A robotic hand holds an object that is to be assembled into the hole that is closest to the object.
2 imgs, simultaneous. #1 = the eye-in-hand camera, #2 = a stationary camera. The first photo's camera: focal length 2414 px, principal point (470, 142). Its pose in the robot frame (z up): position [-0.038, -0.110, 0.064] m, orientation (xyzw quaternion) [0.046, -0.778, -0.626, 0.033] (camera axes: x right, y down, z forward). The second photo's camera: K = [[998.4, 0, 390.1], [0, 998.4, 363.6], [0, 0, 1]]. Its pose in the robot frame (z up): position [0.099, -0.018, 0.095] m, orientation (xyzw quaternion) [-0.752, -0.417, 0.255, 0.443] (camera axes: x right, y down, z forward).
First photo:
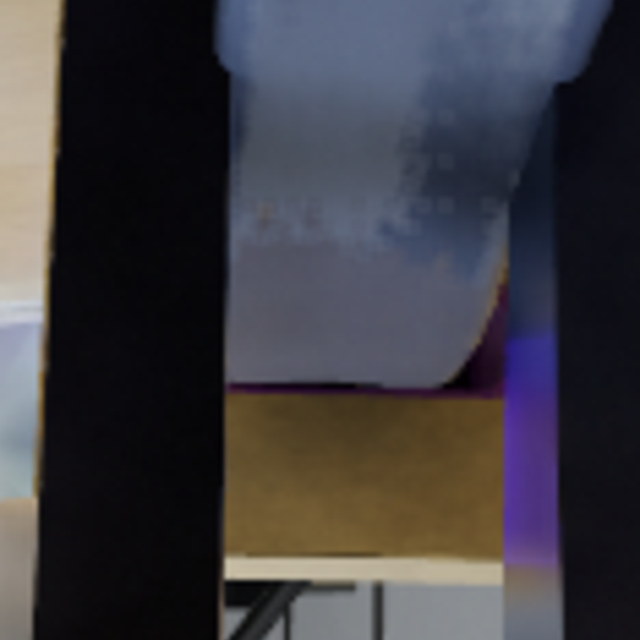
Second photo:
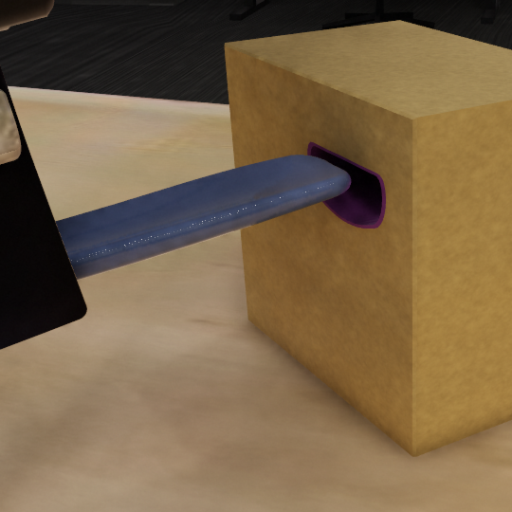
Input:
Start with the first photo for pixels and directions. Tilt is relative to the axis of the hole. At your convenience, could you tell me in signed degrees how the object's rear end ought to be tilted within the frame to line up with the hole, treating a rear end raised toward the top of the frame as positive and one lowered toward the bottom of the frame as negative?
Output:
-5.5°

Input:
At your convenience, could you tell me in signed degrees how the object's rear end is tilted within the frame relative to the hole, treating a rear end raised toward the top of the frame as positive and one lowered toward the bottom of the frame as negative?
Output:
+5.5°

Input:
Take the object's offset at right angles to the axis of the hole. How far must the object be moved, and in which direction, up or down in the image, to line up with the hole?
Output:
4.0 mm up

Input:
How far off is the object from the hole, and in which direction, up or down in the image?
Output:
4.0 mm down

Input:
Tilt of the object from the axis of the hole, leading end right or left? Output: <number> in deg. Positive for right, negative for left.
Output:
-0.9

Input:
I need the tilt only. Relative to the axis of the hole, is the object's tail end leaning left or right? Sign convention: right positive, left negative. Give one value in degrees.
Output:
0.9
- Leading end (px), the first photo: (327, 365)
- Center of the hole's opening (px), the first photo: (342, 313)
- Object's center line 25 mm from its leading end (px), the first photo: (345, 276)
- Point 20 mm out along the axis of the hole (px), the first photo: (353, 267)
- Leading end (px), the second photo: (338, 171)
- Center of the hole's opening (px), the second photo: (344, 190)
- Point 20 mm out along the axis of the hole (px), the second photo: (240, 213)
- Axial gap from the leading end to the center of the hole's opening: 1.6 mm
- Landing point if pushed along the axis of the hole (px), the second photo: (347, 169)
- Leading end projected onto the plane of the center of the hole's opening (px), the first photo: (326, 368)
